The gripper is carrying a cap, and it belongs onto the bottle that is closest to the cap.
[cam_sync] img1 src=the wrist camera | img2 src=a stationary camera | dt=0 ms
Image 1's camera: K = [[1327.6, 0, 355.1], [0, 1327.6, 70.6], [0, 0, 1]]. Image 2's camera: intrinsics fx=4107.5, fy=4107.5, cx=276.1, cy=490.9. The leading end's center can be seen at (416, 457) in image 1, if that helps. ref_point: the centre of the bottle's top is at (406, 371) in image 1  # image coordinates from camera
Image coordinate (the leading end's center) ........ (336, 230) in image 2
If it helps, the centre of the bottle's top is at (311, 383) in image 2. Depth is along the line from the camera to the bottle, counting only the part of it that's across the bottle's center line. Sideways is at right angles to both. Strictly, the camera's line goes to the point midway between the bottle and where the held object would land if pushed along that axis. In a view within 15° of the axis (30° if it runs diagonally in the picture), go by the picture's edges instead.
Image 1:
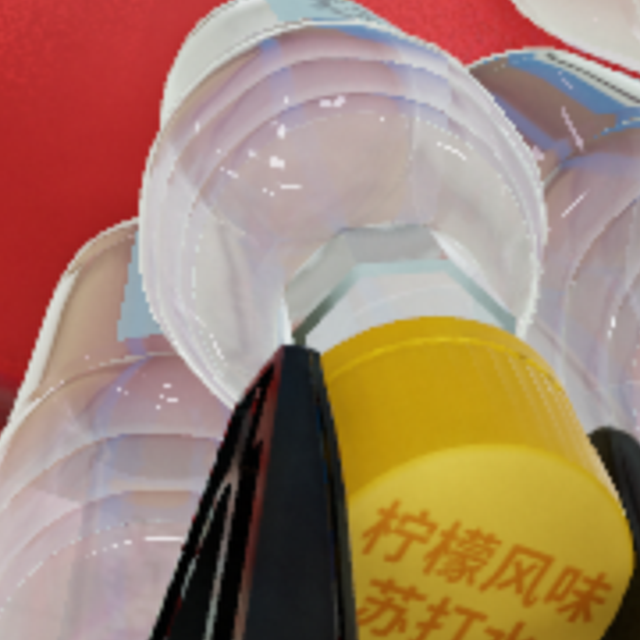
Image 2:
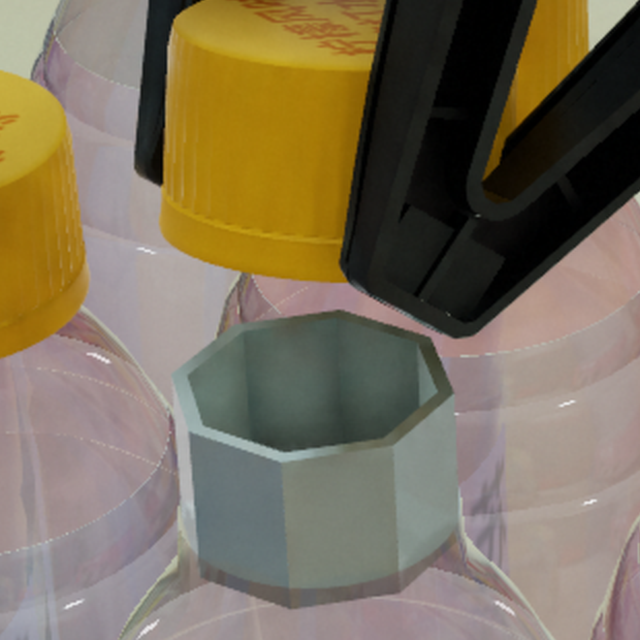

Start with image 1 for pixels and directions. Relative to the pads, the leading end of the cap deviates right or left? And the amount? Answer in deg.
left, 1°

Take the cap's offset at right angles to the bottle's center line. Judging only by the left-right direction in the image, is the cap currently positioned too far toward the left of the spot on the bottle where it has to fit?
Yes

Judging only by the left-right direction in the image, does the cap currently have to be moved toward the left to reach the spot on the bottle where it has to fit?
No

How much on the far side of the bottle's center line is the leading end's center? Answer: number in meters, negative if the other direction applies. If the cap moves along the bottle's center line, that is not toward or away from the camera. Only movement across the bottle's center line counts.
0.0026

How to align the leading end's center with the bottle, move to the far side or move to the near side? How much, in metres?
near side, 0.0026 m

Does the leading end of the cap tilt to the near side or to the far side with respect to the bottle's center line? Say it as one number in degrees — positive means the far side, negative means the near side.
-14

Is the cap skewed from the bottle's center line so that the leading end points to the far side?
no
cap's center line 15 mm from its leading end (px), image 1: (455, 566)
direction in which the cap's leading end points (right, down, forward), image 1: [-0.18, -0.35, 0.92]
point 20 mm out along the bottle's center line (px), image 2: (299, 187)
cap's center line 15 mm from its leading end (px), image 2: (342, 64)
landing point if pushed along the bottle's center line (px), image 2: (344, 370)
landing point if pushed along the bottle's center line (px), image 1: (394, 401)

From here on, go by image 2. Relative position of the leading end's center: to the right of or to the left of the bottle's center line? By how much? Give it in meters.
right, 0.0030 m

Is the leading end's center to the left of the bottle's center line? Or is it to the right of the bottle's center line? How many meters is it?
right, 0.0030 m
